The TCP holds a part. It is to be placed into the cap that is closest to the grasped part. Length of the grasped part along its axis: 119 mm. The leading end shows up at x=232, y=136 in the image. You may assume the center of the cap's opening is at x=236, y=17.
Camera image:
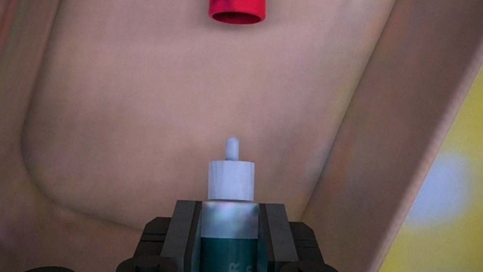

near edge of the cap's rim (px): x=236, y=11
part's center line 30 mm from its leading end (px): x=229, y=247
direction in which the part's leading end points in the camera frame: [0.02, -0.99, 0.13]
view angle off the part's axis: 82 degrees
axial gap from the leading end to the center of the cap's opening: 33 mm
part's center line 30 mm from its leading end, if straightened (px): x=227, y=246
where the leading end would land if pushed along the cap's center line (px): x=238, y=16

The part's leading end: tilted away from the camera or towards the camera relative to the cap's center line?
away

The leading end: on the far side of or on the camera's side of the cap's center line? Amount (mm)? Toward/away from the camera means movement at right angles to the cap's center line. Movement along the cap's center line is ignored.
camera's side, 2 mm

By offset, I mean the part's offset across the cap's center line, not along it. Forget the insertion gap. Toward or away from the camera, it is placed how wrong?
Too much toward the camera
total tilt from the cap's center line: 5 degrees
